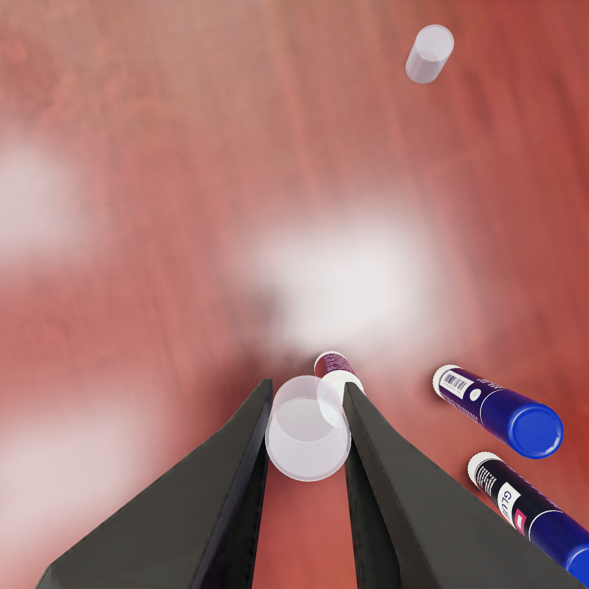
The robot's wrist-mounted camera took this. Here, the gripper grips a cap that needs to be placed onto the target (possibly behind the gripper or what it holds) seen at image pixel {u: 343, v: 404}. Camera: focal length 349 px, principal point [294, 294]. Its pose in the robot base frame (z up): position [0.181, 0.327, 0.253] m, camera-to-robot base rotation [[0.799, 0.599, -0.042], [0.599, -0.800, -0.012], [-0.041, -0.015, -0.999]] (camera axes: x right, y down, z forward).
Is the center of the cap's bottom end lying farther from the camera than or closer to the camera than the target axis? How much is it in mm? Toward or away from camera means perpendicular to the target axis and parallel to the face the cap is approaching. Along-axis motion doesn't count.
12.4 mm closer
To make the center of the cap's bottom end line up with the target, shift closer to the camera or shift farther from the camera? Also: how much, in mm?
12.4 mm farther
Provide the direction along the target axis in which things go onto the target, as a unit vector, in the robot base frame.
[0.00, 0.00, -1.00]
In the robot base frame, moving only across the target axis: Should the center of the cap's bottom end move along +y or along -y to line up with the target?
+y
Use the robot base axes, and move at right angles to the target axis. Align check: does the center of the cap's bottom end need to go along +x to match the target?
Yes
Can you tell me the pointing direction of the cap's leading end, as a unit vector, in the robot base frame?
[-0.04, 0.02, -1.00]
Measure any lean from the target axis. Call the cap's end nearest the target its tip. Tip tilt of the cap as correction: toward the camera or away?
As correction, the tip should be tilted 2° away from the camera.
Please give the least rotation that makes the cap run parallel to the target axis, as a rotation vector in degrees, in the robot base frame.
[-1, -2, 0]
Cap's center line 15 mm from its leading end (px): [307, 426]
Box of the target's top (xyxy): [319, 380, 367, 428]
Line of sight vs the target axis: 17°
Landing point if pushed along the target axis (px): [307, 383]
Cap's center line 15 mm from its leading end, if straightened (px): [306, 424]
